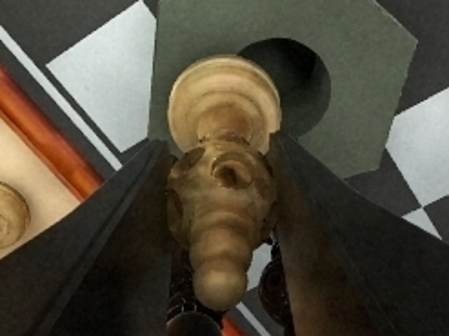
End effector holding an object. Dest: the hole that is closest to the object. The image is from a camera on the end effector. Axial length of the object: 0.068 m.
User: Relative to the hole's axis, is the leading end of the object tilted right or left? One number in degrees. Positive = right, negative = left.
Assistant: -1
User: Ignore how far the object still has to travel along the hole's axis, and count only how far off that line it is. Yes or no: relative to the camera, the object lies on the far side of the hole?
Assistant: Yes
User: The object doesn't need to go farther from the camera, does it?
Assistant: No, it doesn't.
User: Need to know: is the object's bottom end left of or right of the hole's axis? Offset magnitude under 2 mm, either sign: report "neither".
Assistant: left
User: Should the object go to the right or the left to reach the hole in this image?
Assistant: The right
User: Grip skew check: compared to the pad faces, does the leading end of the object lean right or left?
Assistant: right
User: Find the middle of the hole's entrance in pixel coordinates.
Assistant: (275, 92)
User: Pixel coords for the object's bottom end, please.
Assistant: (225, 105)
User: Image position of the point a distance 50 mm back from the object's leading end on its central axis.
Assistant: (219, 227)
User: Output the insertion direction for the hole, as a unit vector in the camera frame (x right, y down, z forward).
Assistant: [0.02, -0.43, 0.90]
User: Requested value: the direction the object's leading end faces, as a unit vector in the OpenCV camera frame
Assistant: [0.01, -0.43, 0.90]
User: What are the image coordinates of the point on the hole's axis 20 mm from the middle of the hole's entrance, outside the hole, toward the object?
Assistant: (281, 126)
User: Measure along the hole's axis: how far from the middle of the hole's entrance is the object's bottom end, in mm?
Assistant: 4.5 mm
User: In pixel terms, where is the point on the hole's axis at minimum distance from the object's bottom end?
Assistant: (277, 99)
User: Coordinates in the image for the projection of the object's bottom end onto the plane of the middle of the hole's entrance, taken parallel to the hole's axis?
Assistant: (226, 98)
